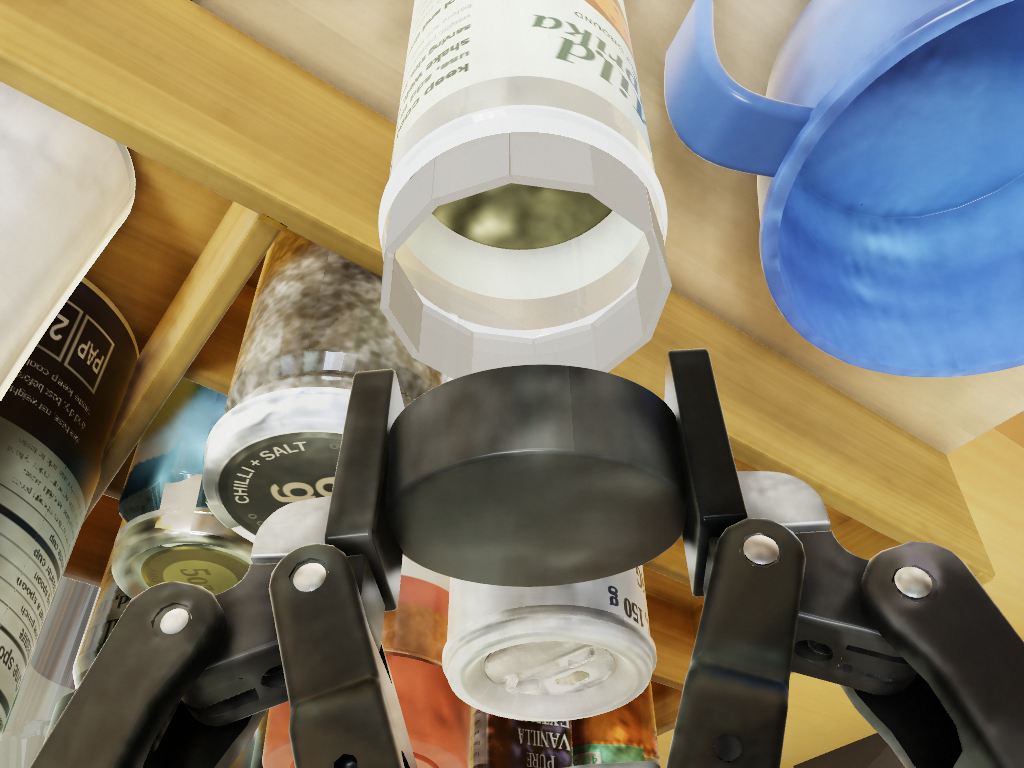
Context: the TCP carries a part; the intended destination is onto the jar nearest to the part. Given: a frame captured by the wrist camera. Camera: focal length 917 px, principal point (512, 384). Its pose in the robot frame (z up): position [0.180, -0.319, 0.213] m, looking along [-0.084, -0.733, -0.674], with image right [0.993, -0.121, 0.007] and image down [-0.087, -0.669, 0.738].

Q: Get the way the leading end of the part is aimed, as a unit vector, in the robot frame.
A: [0.00, 0.14, -0.99]
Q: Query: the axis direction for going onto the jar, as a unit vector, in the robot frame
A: [0.00, 0.00, -1.00]
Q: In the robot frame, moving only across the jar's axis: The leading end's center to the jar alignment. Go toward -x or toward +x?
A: +x
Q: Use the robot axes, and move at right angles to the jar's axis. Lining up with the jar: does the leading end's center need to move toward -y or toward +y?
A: +y
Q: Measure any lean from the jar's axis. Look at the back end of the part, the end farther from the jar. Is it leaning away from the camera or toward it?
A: Away
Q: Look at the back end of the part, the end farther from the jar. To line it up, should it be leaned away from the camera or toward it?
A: Toward it
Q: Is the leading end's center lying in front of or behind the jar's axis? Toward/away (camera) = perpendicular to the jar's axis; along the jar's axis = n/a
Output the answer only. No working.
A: Behind
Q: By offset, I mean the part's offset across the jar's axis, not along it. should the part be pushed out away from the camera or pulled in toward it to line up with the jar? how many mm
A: pulled in toward the camera, 29.9 mm
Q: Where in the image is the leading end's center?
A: (533, 448)
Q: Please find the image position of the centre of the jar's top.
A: (524, 297)
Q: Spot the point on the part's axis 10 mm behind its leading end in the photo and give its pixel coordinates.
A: (536, 500)
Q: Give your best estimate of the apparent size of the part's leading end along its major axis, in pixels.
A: 293
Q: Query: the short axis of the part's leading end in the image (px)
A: 152
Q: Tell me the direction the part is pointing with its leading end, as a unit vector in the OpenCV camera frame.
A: [-0.02, -0.82, 0.57]
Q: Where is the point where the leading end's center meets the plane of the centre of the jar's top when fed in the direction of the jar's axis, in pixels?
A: (533, 420)
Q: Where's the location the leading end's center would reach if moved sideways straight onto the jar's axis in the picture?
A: (525, 325)
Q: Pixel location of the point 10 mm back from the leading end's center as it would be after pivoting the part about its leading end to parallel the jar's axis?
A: (535, 495)
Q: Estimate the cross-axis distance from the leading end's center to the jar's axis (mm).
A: 29.9
